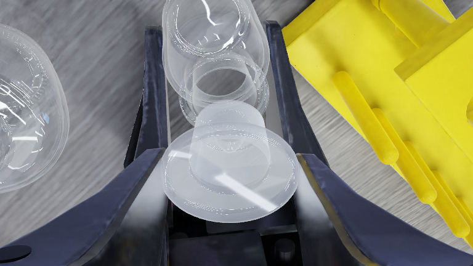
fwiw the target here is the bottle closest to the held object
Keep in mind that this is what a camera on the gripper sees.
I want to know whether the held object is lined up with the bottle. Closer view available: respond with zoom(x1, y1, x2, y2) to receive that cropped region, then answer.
zoom(110, 0, 330, 220)
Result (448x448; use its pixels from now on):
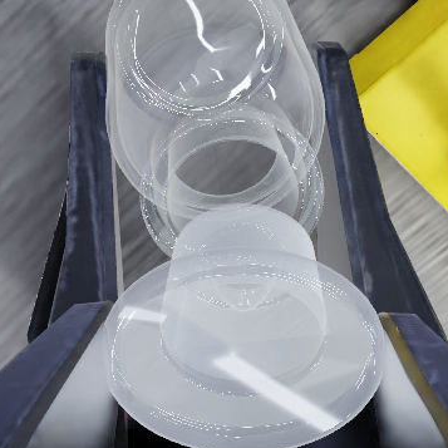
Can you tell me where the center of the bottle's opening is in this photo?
(233, 201)
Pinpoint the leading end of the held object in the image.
(243, 258)
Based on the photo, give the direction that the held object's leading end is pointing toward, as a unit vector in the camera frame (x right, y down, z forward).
[-0.01, -0.68, 0.74]
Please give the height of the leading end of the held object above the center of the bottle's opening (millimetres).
29.6
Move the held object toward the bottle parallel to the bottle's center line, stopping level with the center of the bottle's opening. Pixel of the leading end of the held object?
(224, 165)
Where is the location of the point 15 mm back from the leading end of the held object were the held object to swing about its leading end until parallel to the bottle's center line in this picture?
(256, 318)
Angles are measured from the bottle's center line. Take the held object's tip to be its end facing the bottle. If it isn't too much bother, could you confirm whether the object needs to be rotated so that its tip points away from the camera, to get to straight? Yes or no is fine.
Yes
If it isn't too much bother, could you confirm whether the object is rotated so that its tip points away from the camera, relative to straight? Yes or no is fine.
No
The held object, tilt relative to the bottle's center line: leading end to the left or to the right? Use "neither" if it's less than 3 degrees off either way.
Right
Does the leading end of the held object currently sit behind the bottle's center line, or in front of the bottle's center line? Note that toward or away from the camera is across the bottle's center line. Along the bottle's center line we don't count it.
In front
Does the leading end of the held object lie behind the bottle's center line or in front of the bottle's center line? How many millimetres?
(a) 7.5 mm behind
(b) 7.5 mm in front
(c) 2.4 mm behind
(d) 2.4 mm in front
b
